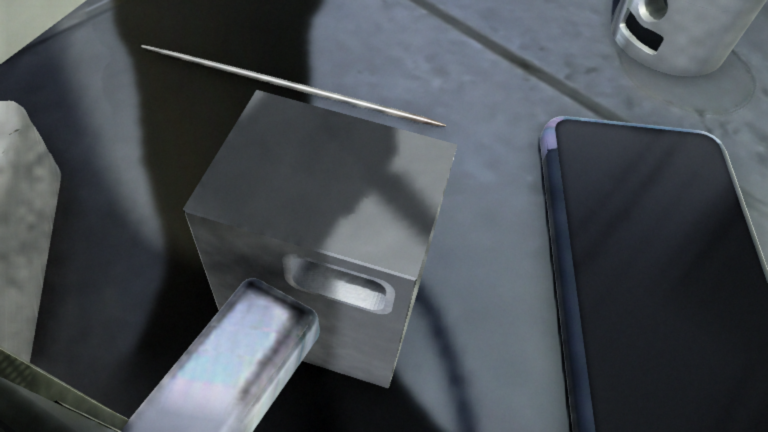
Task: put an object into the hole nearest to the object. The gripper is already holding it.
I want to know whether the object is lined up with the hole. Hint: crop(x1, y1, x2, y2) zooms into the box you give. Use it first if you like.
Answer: crop(130, 132, 430, 432)
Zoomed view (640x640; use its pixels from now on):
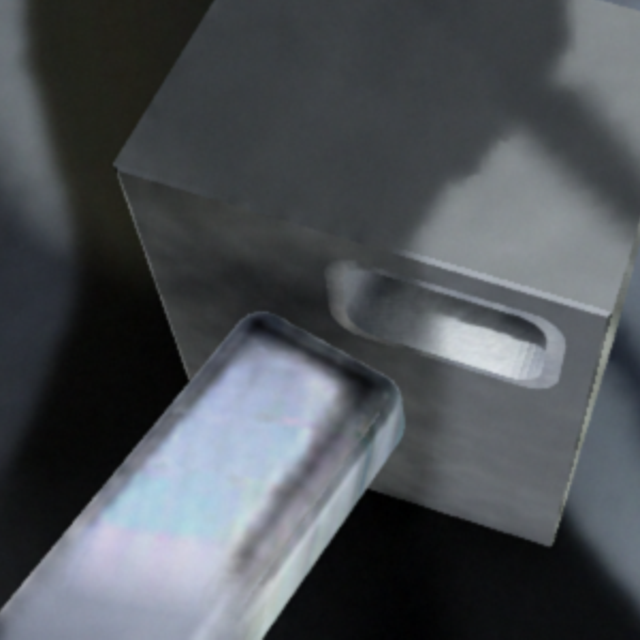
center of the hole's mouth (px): (443, 326)
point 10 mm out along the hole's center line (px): (412, 406)
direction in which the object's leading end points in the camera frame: [0.50, -0.70, 0.51]

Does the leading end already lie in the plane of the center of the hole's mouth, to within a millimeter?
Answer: no
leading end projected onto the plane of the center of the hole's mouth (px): (369, 284)
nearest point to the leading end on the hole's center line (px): (413, 402)

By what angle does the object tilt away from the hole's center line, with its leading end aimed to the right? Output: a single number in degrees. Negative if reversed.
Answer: 13

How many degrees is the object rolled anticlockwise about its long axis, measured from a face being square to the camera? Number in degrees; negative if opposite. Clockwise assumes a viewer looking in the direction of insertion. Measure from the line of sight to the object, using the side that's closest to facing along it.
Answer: 22

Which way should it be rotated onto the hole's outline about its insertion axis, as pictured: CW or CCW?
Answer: CW

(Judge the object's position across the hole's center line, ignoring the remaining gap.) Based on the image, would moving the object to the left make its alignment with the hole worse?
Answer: Yes

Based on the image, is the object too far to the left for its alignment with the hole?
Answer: Yes

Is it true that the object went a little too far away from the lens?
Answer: No

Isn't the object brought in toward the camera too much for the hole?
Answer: Yes
